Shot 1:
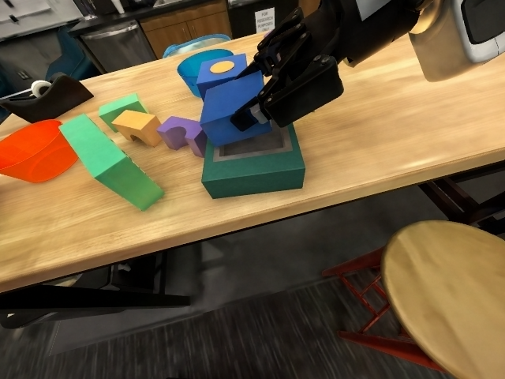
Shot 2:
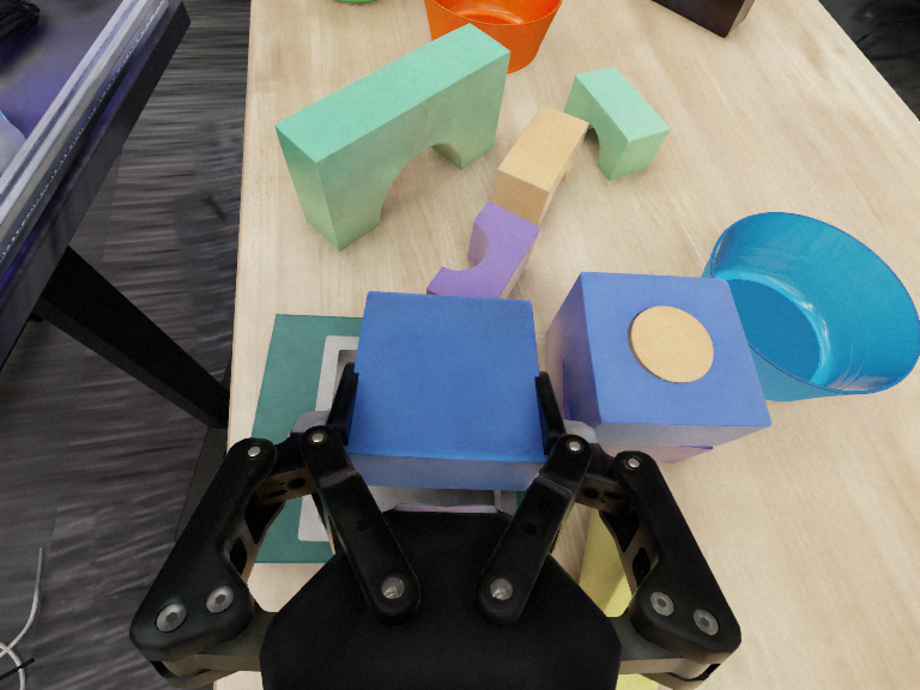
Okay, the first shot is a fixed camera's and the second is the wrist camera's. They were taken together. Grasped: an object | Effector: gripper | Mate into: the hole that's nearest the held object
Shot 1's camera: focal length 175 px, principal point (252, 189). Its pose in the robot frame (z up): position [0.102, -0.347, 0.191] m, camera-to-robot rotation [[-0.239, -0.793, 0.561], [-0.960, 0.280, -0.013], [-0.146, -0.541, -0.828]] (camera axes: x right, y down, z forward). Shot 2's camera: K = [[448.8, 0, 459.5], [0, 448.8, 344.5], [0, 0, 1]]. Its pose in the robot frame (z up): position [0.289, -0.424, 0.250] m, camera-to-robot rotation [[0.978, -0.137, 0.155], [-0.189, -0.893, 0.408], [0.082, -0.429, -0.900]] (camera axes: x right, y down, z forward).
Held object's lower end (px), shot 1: (242, 121)
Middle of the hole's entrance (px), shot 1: (250, 130)
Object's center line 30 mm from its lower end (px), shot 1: (233, 101)
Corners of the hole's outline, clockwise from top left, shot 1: (221, 117), (277, 108), (286, 147), (218, 156)
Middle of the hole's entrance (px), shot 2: (414, 430)
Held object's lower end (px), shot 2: (443, 408)
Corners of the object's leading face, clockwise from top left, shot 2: (373, 338), (516, 345), (528, 492), (352, 486)
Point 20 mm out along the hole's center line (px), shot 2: (414, 418)
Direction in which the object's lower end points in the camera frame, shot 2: [-0.08, 0.57, 0.82]
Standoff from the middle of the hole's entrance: 6.6 mm
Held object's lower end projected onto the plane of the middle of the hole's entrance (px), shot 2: (443, 412)
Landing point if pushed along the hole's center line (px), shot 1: (243, 125)
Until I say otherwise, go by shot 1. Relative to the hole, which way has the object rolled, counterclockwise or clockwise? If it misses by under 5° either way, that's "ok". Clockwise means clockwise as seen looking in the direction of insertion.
ok
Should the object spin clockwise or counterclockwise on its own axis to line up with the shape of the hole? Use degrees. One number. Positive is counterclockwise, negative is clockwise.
1
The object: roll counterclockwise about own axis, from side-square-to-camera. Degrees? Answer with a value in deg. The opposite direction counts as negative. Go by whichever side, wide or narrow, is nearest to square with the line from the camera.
-14
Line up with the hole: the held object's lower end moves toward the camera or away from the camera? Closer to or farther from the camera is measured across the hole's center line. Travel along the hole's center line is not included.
Toward
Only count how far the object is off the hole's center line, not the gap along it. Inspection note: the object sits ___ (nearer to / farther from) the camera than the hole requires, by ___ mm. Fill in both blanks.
Farther from, 14.1 mm
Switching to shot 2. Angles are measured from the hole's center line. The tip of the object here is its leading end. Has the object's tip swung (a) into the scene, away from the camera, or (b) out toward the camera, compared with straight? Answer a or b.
b
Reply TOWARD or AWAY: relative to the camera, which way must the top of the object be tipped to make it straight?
TOWARD
